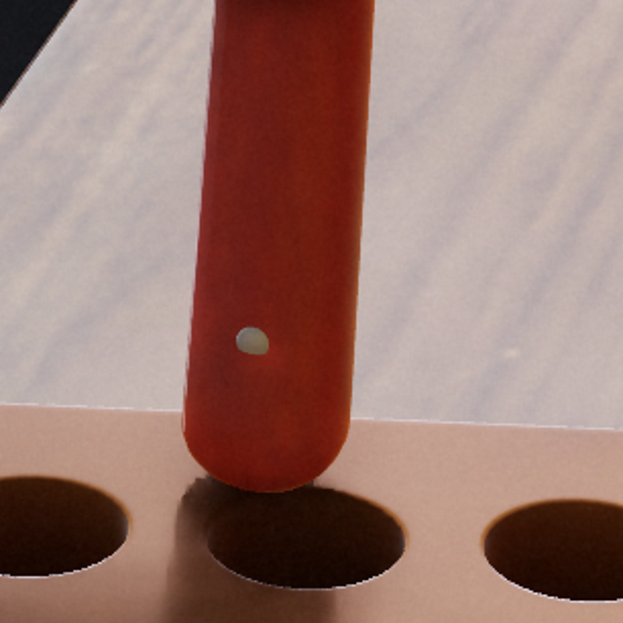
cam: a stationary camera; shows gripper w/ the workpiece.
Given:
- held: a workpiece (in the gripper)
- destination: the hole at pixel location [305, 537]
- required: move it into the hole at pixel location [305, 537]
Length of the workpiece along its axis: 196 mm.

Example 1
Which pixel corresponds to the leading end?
(262, 474)

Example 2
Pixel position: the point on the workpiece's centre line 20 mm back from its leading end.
(270, 302)

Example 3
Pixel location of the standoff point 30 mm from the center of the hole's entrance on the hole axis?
(312, 270)

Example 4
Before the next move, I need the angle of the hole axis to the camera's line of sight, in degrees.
60

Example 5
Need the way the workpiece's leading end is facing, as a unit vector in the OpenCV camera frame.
[-0.03, 0.86, 0.51]

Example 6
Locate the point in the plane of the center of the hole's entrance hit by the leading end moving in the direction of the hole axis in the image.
(262, 488)

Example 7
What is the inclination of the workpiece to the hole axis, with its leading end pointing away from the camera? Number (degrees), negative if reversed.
1

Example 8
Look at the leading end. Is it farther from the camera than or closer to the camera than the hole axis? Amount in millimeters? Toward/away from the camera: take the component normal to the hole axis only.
9.9 mm farther

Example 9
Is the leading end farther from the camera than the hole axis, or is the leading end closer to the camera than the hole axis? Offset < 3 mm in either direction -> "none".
Farther

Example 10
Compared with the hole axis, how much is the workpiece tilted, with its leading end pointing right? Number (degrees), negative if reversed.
-1
